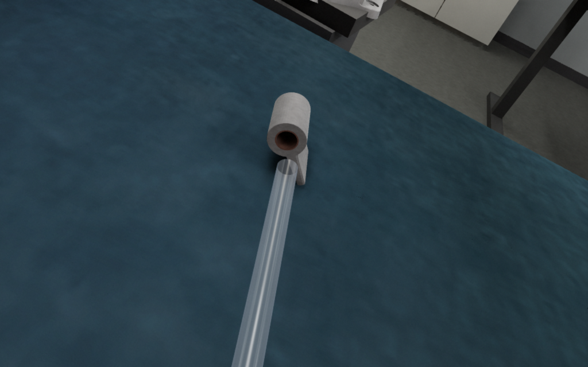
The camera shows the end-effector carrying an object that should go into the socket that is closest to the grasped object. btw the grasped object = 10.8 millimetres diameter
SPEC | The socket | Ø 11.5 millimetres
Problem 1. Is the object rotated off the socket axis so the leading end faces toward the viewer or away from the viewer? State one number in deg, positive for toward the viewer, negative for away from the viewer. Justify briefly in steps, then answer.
If it were straight, the object would be seen about 37° from end-on
It's seen about 42° from end-on
Its tail end leans 42 - 37 = 5° away from the viewer, so its leading end points toward the viewer
=> 5
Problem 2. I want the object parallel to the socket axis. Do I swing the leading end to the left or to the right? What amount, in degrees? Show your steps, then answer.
Leading end at [287, 167]
50 mm back along its center line: [272, 241]
If it were straight, that would be at [276, 235]
The difference has a component of 3.1 px to the left
At about 2.29 px/mm, that's 3.1 / 2.29 = 1.4 mm
Its tail end leans asin(1.4 / 50) = 2° that way, so its leading end points to the right
=> Left, 2°
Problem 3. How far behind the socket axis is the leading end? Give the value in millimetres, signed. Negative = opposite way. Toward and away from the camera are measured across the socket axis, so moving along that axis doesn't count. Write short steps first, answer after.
Leading end at [287, 167], socket at [286, 140]
Gap along the axis ≈ 20.1 mm
Pushed straight in, it lands at [290, 145]
Its miss has a component of 4.4 px away from the viewer
Scale that way ≈ 1.52 px/mm
Offset = 4.4 / 1.52 = 2.9 mm
=> 2.9
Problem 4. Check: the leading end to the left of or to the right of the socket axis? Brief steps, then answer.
Leading end at [287, 167], socket at [286, 140]
Gap along the axis ≈ 20.1 mm
Pushed straight in, it lands at [290, 145]
Its miss has a component of 5.0 px to the right
Scale that way ≈ 1.82 px/mm
Offset = 5.0 / 1.82 = 2.7 mm
=> Right
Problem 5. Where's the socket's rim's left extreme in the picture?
[276, 138]
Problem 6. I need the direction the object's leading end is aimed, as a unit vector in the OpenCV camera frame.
[0.12, -0.68, 0.72]
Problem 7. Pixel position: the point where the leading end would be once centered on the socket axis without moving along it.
[283, 161]
